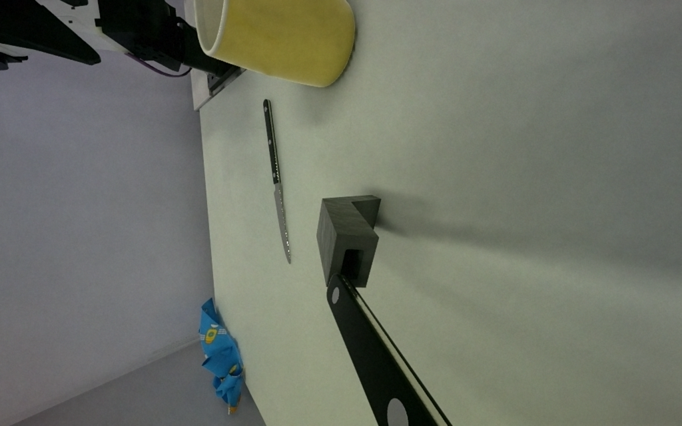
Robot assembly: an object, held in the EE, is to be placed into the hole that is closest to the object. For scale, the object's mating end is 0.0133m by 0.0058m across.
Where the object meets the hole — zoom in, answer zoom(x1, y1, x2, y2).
zoom(240, 230, 430, 420)
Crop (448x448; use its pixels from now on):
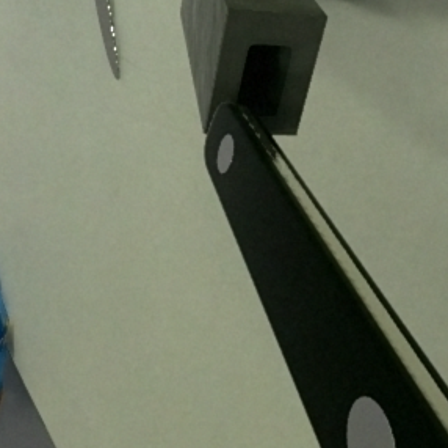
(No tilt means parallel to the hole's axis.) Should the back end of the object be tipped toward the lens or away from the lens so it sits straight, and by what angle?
Away from the lens, 9°
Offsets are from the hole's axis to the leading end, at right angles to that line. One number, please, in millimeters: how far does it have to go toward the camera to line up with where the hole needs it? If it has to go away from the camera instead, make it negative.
+4.0 mm
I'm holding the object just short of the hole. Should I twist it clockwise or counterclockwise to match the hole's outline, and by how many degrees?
Counterclockwise, 14 degrees.
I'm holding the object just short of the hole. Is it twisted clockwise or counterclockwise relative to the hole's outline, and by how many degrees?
Clockwise, 14 degrees.
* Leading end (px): (221, 122)
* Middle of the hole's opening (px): (263, 81)
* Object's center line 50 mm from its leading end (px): (346, 354)
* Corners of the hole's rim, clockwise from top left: (249, 43), (294, 46), (276, 116), (233, 115)
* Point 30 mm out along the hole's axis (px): (313, 200)
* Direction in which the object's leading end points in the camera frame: [-0.29, -0.16, 0.94]
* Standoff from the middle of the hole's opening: 2.6 mm
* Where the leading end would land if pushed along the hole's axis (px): (219, 114)
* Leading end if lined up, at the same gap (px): (266, 89)
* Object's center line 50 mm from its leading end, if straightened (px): (300, 435)
